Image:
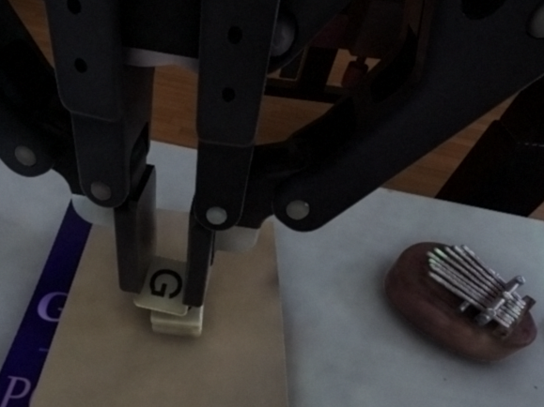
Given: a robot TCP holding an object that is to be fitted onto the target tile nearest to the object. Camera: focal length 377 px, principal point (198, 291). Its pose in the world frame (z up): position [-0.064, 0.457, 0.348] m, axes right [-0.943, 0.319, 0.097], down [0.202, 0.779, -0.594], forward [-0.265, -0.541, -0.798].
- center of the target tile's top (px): (178, 299)
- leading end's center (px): (166, 286)
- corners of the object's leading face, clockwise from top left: (147, 256), (197, 267), (185, 317), (134, 305)
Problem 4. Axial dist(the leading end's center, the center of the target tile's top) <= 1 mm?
no
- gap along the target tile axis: 9.8 mm
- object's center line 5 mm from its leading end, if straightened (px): (166, 277)
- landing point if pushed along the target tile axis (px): (165, 301)
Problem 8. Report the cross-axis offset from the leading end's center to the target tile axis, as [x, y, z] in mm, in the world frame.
[-5.1, 0.4, 0.0]
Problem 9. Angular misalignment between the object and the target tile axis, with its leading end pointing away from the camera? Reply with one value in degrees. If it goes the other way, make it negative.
+24.5
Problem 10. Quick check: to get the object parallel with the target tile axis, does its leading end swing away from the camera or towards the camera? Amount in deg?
towards, 24.5°
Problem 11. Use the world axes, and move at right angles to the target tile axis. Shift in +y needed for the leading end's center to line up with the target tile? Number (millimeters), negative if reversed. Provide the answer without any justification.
+0.4
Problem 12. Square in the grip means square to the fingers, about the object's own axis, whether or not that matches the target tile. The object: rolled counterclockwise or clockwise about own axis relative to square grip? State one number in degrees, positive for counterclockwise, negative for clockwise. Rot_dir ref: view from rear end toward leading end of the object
-0.5
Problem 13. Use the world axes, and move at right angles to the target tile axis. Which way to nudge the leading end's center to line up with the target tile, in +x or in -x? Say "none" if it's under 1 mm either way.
-x
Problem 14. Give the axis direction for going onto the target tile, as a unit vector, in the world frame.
[0.00, 0.00, -1.00]
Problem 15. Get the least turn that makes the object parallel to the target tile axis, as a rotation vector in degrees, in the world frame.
[21, -13, 0]
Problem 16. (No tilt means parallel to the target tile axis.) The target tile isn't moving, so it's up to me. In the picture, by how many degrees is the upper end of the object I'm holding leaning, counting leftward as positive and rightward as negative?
5.2°
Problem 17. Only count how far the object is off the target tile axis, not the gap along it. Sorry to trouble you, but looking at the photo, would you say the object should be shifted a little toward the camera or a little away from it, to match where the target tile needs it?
away
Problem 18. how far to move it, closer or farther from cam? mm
farther, 1.3 mm
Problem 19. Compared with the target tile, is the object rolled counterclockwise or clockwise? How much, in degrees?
clockwise, 7.2°
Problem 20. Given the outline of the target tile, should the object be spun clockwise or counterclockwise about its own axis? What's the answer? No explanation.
counterclockwise
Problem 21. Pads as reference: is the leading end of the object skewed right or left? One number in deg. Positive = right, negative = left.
0.0
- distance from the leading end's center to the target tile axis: 5.1 mm
